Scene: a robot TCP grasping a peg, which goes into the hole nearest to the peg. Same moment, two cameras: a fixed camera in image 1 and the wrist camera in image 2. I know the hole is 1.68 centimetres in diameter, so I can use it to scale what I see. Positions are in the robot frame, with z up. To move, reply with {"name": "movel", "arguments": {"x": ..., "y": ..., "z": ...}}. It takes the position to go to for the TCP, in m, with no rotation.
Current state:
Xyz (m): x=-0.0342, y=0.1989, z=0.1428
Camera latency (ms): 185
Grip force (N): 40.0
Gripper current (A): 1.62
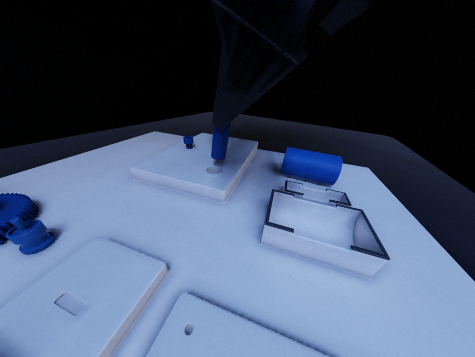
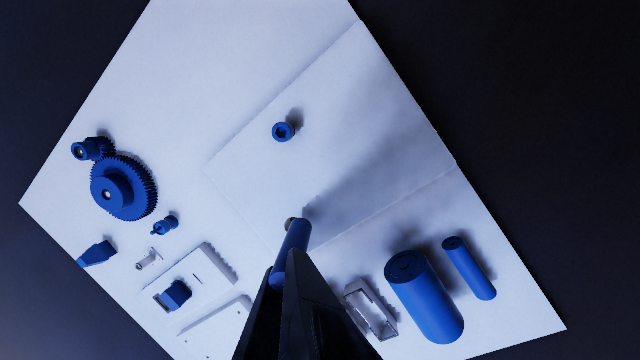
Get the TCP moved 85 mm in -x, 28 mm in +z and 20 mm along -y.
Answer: {"name": "movel", "arguments": {"x": -0.1192, "y": 0.1789, "z": 0.1708}}
